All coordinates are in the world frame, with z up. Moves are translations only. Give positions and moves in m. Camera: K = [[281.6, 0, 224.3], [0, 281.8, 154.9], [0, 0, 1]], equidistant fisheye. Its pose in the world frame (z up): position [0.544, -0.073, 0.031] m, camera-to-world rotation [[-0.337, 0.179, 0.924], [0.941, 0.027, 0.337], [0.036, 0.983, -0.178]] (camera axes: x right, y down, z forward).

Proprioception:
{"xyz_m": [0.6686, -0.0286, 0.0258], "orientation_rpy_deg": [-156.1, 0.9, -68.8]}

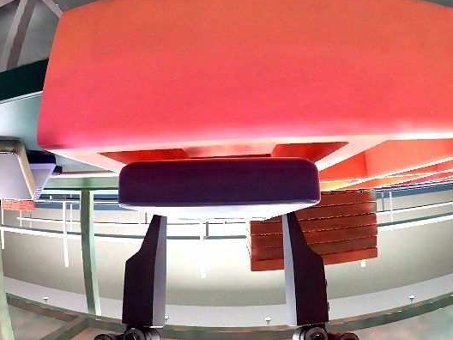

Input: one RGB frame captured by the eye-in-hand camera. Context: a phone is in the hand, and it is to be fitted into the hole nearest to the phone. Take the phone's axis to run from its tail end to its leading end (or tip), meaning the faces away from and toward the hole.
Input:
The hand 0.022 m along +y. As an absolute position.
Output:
[0.6686, -0.0066, 0.0258]
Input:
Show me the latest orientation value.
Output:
[-156.1, 0.9, -68.8]
